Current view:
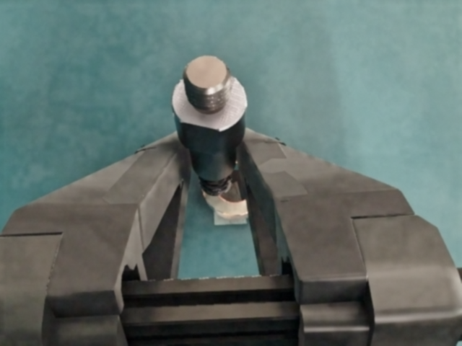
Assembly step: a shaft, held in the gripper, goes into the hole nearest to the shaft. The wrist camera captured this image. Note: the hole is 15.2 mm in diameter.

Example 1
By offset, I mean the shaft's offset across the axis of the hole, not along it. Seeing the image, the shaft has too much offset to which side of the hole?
The left
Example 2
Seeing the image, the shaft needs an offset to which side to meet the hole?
The right
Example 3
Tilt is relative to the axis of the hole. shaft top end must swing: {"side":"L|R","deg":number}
{"side":"L","deg":2.3}
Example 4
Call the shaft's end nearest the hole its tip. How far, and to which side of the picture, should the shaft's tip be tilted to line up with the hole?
2.3° to the right
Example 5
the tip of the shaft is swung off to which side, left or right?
left
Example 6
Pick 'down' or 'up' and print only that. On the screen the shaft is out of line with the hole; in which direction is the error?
down
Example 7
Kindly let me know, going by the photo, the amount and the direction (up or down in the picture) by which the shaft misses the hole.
Down, 1.1 mm
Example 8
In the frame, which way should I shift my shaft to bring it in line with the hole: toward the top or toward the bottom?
top
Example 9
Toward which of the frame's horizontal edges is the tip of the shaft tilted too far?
Toward the bottom edge
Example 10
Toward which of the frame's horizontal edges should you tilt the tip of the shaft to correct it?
Toward the top edge
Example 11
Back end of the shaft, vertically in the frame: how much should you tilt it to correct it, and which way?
9.5°, down
